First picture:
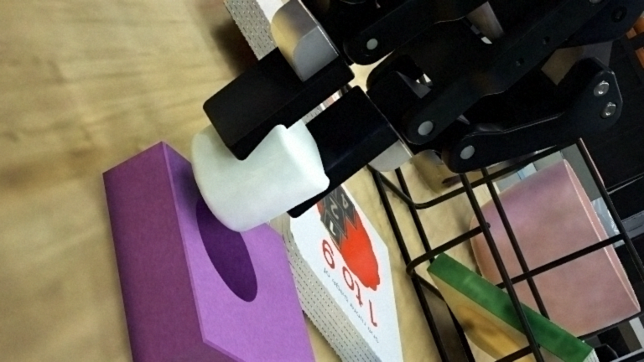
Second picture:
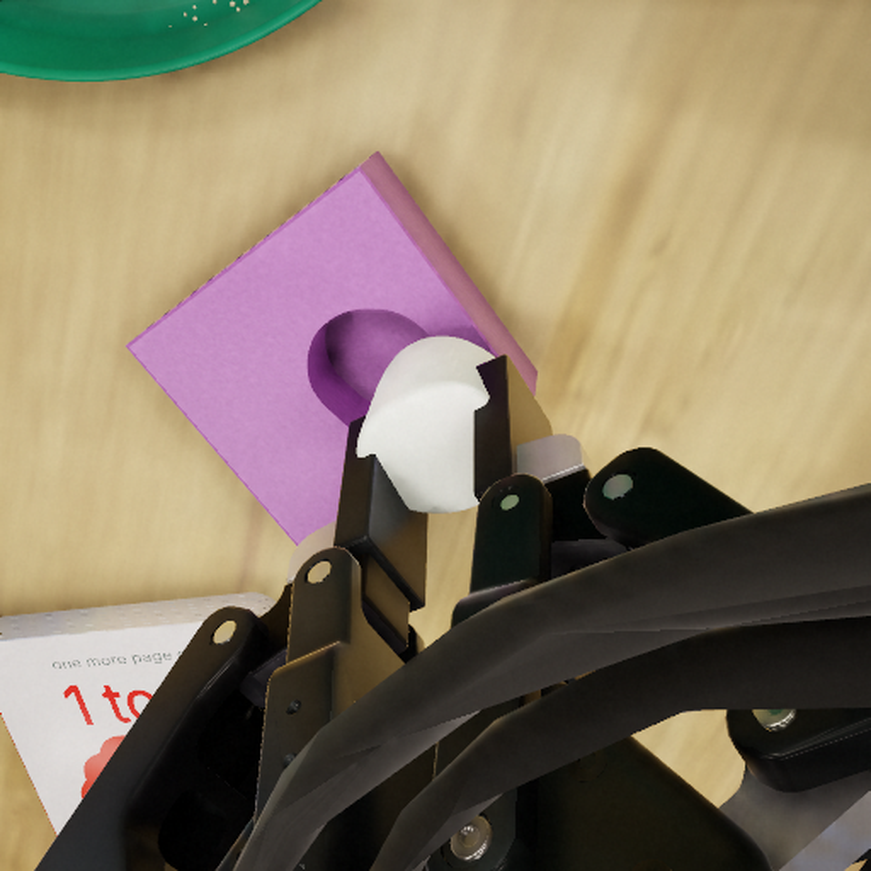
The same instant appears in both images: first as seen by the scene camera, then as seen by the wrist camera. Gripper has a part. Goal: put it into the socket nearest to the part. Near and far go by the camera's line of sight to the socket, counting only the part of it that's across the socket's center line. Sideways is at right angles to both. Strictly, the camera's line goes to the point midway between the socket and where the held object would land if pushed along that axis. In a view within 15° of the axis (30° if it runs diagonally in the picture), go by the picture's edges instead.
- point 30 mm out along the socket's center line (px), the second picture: x=350, y=429
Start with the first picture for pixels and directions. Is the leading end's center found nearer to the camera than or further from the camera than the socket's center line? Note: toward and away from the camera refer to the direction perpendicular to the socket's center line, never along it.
nearer
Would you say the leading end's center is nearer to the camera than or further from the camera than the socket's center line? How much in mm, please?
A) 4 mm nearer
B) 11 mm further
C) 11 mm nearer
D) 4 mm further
A
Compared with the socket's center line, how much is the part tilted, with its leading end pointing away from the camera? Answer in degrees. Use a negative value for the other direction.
-1
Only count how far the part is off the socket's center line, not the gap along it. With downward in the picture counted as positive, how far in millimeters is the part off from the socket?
-17 mm
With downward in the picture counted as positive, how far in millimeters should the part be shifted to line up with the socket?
+17 mm
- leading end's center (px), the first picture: x=212, y=187
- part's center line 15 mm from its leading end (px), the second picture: x=444, y=422
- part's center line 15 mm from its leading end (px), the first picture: x=259, y=163
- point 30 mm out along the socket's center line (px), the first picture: x=319, y=202
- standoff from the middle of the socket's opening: 6 mm
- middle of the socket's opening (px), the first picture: x=226, y=248
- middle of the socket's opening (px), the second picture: x=378, y=373
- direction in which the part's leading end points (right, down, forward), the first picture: [-0.87, 0.44, 0.24]
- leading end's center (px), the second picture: x=453, y=393
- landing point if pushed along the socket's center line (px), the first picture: x=194, y=196
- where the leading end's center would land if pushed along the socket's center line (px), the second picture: x=456, y=382
